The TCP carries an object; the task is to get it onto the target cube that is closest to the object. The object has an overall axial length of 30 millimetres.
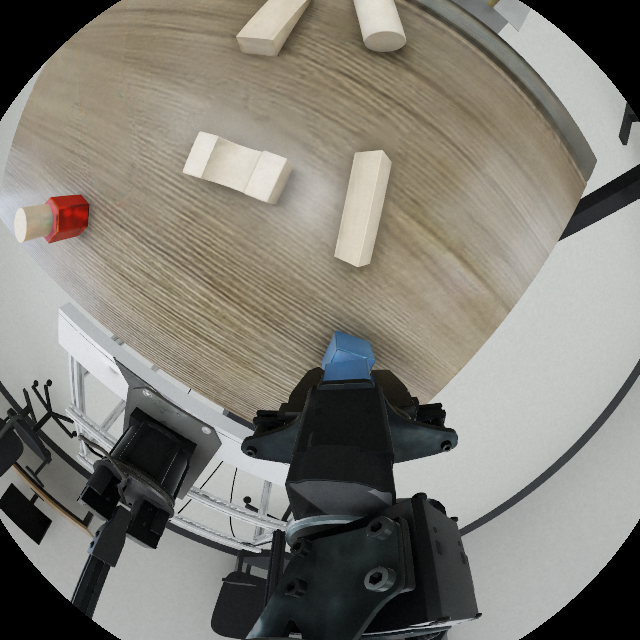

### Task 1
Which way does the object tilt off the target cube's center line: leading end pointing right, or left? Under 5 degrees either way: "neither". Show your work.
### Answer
Leading end at [349, 378]
10 mm back along its center line: [349, 385]
If it were straight, that would be at [350, 387]
The difference has a component of 0.9 px left
At about 1.51 px/mm, that's 0.9 / 1.51 = 0.6 mm
Its rear end leans asin(0.6 / 10) = 3° that way, so its leading end points right
So: neither
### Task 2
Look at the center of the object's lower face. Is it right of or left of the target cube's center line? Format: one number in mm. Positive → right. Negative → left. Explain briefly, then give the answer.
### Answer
Leading end at [349, 378], target cube at [348, 371]
Gap along the axis ≈ 4.1 mm
Pushed straight on, it lands at [348, 375]
Its miss has a component of 0.0 px right
Scale that way ≈ 1.41 px/mm
Offset = 0.0 / 1.41 = 0.0 mm
So: 0.0
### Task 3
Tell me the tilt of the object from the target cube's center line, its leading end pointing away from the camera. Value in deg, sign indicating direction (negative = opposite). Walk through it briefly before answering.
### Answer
If it were straight, the object would be seen about 36° from end-on
It's seen about 29° from end-on
Its rear end leans 36 - 29 = 7° toward the camera, so its leading end points away from the camera
So: +7
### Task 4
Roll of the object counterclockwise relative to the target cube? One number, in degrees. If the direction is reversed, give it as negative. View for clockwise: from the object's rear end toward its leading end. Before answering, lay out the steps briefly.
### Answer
Across its leading end, its midline runs from [328, 381] to [369, 375]
Matched to the target cube, that would run from [329, 371] to [368, 385]
So it's rolled about 32° counterclockwise
So: +32
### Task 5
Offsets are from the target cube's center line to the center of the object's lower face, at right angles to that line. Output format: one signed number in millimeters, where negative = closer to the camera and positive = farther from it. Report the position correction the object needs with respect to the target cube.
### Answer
-2.9
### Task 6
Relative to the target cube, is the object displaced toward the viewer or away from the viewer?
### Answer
Away from the viewer
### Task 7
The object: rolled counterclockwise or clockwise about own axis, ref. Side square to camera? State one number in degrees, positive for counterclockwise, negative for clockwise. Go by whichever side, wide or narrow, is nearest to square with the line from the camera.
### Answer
+9
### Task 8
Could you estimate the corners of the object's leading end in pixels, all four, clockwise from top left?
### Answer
[324, 363], [367, 356], [372, 392], [332, 398]
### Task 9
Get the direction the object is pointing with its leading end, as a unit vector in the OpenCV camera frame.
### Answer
[0.10, -0.27, 0.96]
